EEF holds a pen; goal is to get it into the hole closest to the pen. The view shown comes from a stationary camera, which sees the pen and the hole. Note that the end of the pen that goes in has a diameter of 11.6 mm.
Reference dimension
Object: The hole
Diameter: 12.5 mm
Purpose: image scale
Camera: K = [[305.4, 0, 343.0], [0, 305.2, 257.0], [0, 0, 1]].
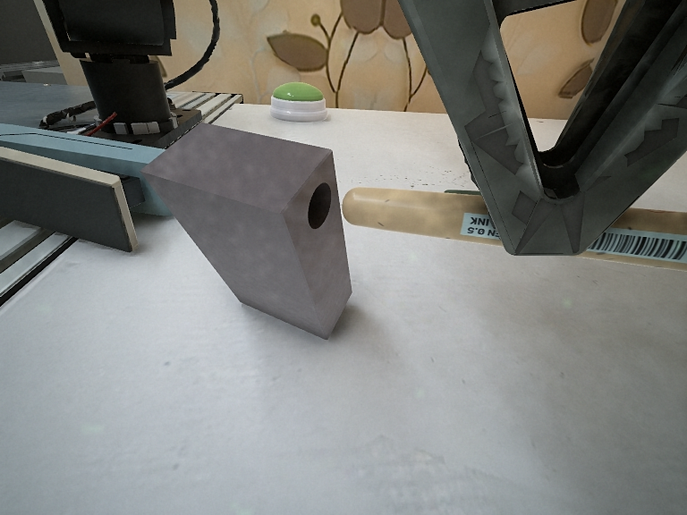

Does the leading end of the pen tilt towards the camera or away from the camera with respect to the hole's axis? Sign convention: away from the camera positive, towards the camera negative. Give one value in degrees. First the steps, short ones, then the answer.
If it were straight, the pen would be seen about 68° from end-on
It's seen about 74° from end-on
Its back end leans 74 - 68 = 6° away from the camera, so its leading end points towards the camera
Final answer: -6
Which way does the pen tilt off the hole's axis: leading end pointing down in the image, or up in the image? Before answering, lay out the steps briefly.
Leading end at (343, 204)
50 mm back along its center line: (549, 227)
If it were straight, that would be at (546, 260)
The difference has a component of 34.0 px up in the image
At about 4.53 px/mm, that's 34.0 / 4.53 = 7.5 mm
Its back end leans asin(7.5 / 50) = 9° that way, so its leading end points down in the image
Final answer: down
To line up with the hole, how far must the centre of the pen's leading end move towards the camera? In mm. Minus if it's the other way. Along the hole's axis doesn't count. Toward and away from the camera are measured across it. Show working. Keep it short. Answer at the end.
Leading end at (343, 204), hole at (320, 206)
Gap along the axis ≈ 4.3 mm
Pushed straight in, it lands at (329, 201)
Its miss has a component of 7.8 px away from the camera
Scale that way ≈ 1.57 px/mm
Offset = 7.8 / 1.57 = 5.0 mm
Final answer: 5.0
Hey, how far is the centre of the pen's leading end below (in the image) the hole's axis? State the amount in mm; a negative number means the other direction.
-2.0
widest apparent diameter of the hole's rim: 48 px
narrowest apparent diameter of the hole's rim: 21 px
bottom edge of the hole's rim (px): (314, 229)
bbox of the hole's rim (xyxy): [308, 182, 331, 229]
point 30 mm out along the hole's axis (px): (432, 238)
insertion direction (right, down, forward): [-0.90, -0.30, 0.32]
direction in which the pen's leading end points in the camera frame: [-0.96, -0.15, 0.25]
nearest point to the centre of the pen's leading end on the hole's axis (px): (334, 210)
